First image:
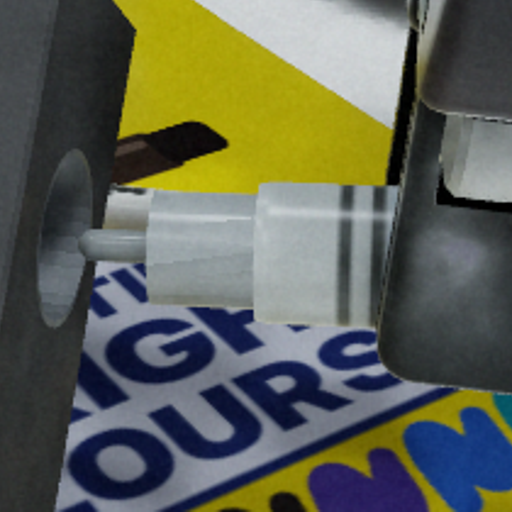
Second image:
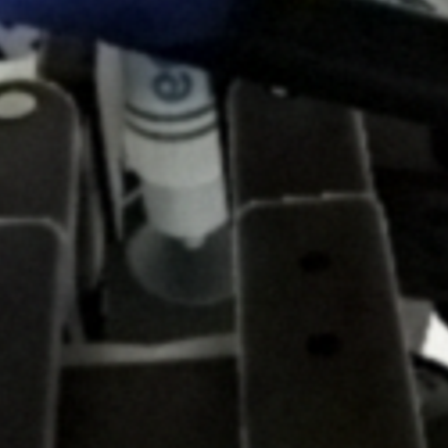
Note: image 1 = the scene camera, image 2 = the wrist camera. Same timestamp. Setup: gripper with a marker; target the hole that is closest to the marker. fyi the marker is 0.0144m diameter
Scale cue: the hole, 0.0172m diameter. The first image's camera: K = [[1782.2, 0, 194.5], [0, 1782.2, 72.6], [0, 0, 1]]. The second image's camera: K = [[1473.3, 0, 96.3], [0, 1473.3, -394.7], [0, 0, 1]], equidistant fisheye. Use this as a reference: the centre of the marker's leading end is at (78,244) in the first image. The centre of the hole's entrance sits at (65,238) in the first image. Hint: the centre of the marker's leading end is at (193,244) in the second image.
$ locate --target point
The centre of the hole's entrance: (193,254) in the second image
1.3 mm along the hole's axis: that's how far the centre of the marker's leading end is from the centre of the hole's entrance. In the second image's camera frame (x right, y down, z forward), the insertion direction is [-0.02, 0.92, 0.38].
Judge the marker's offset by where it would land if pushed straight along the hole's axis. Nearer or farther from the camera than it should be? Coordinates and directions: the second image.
farther
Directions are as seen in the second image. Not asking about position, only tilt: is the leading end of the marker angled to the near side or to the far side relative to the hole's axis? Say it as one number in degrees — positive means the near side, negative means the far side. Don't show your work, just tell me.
-1
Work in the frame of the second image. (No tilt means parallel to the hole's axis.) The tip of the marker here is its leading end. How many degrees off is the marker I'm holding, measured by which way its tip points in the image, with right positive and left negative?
8°
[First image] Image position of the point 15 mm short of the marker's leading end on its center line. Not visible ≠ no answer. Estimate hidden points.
(223,250)
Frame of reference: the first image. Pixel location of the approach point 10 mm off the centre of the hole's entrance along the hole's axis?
(159,249)
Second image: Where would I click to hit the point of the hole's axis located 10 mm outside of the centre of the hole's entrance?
(198,204)
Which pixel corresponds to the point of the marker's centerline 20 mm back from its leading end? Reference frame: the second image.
(180,141)
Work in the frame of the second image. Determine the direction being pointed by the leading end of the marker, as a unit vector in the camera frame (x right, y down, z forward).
[0.12, 0.92, 0.38]
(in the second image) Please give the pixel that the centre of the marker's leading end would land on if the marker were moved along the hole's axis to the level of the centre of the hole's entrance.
(193,250)
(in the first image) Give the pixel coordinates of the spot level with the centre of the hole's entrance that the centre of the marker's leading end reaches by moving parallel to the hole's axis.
(66,243)
